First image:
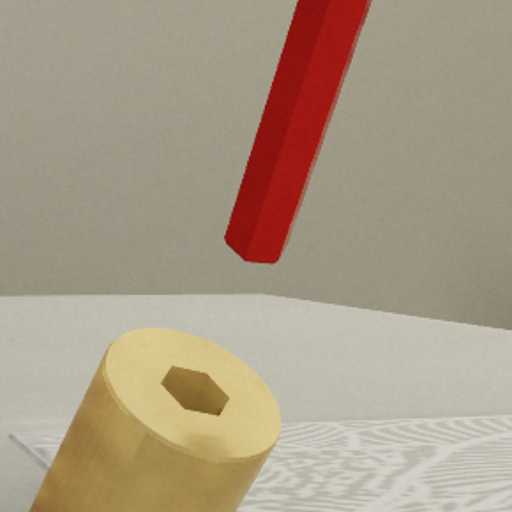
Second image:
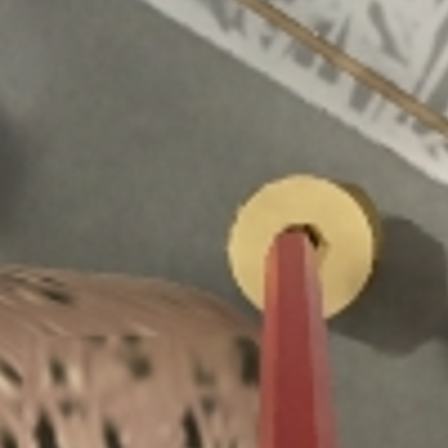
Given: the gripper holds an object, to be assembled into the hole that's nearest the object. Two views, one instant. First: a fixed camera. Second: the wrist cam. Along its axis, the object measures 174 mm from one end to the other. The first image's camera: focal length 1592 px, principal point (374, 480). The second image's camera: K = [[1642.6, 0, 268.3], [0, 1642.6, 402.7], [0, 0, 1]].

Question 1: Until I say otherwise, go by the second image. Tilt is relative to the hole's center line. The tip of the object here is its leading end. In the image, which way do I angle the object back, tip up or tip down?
Tip down
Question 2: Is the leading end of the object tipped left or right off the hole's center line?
Right
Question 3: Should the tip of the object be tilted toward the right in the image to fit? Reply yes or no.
no
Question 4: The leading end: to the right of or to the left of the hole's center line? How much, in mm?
Left, 2.4 mm
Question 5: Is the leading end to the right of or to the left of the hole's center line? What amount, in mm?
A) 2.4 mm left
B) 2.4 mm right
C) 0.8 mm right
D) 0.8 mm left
A
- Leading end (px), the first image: (254, 246)
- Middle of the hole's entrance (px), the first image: (195, 390)
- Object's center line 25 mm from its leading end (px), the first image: (318, 52)
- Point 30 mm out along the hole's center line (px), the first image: (305, 185)
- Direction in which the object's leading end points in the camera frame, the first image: [-0.31, 0.68, 0.66]
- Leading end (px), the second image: (291, 252)
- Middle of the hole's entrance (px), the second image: (301, 249)
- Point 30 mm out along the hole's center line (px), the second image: (312, 257)
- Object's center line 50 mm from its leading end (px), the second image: (294, 346)
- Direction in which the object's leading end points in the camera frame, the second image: [0.01, -0.30, 0.95]
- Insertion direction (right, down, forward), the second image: [-0.03, -0.13, 0.99]
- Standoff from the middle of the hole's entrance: 19.6 mm
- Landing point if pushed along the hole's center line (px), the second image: (286, 247)
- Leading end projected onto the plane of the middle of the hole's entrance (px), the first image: (185, 376)
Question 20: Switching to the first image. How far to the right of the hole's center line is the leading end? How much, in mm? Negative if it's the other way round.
-1.8
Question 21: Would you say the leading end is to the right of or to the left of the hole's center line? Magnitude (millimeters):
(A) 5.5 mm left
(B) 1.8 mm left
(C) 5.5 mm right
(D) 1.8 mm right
B
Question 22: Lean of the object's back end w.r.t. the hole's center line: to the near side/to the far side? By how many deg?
Near side, 7°
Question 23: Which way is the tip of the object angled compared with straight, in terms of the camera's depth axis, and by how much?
Away from the camera, 7°
